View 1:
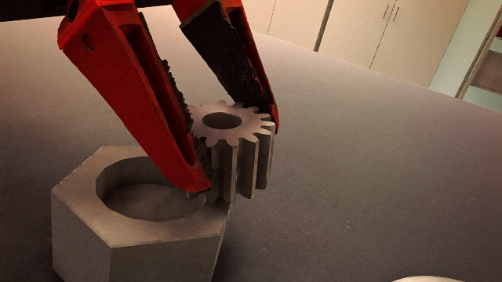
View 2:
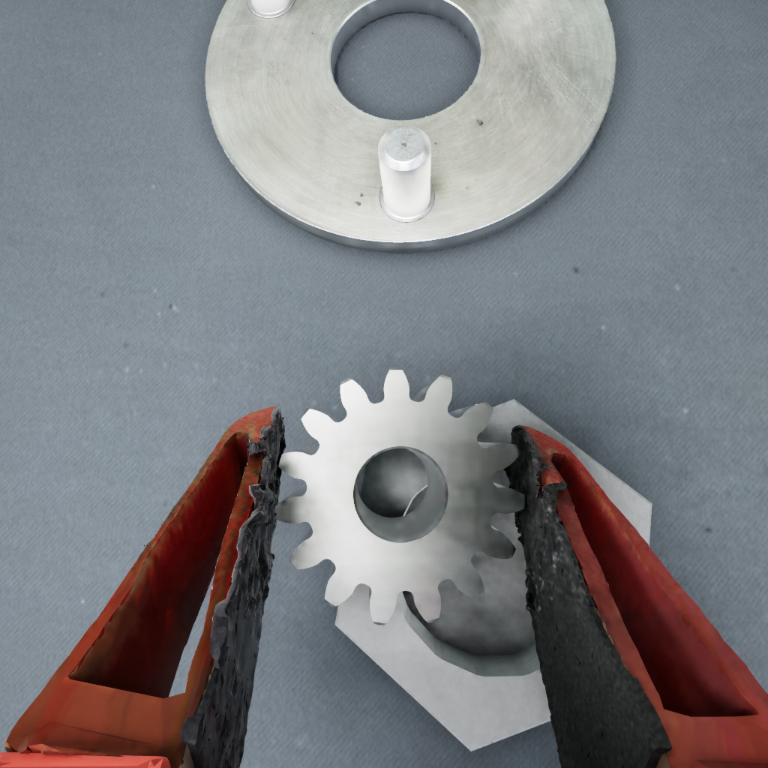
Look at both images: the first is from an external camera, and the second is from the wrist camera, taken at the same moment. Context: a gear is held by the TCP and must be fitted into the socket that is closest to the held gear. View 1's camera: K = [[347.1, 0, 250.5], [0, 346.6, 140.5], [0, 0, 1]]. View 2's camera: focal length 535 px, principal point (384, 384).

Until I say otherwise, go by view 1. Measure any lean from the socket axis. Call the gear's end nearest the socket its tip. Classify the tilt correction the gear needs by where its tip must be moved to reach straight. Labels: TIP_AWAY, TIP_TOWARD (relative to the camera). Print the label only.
TIP_TOWARD
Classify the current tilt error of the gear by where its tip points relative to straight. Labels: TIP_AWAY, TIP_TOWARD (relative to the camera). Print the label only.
TIP_AWAY
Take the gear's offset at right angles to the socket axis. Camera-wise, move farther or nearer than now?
Nearer
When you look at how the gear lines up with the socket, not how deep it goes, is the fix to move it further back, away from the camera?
No
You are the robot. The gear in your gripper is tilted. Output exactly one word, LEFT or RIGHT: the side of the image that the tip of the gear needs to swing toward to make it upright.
LEFT
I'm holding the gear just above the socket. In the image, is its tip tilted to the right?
Yes
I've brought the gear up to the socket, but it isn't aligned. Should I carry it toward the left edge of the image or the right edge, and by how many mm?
The left edge, 26 mm
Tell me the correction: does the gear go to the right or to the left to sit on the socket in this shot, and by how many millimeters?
To the left, 26 millimeters
